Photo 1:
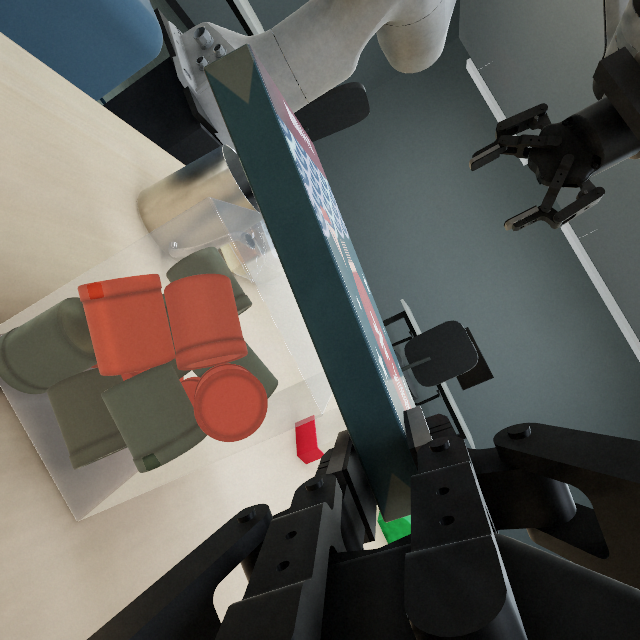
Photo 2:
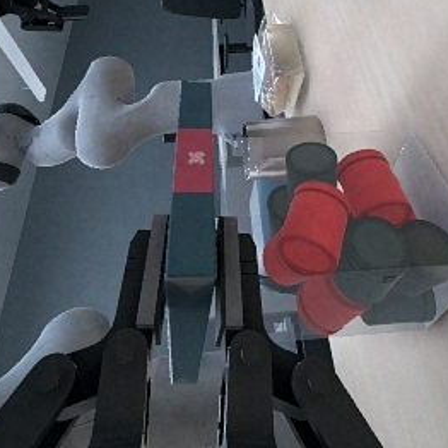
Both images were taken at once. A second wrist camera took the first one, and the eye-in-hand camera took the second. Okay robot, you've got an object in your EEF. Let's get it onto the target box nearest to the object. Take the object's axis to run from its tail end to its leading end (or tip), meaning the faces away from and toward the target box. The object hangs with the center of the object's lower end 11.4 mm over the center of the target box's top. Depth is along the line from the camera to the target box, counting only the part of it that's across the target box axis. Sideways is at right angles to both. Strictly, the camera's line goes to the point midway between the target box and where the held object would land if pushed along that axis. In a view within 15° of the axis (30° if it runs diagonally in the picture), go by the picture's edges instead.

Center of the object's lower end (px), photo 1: [322, 294]
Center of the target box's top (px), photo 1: [295, 295]
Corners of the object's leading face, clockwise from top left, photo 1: [201, 66], [284, 155], [387, 417], [385, 527]
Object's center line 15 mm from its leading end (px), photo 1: [355, 280]
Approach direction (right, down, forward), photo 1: [-0.87, 0.43, 0.23]
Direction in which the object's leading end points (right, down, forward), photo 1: [-0.91, 0.35, 0.20]
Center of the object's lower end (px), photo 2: [204, 242]
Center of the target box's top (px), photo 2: [224, 240]
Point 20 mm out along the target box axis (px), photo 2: [189, 242]
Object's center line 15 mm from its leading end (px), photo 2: [176, 242]
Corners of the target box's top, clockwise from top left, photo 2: [219, 137], [231, 280], [229, 347], [220, 218]
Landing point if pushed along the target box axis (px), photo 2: [224, 241]
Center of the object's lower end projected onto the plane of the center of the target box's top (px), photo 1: [298, 306]
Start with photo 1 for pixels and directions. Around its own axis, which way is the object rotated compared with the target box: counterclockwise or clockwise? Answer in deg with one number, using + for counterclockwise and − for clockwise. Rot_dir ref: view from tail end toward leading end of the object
-2
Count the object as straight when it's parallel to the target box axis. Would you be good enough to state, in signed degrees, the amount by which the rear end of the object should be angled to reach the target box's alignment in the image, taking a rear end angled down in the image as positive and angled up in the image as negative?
-5°
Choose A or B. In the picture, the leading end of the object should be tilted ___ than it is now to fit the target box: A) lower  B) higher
A
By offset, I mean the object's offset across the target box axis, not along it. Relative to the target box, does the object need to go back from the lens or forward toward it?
Back from the lens, 3.1 mm.
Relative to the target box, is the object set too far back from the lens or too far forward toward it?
Too far forward toward the lens, 3.1 mm.
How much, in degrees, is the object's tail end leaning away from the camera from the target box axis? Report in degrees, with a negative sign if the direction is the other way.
1
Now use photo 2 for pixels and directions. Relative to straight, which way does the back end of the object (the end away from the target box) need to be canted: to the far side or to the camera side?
Far side
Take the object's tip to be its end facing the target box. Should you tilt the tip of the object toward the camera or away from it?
toward
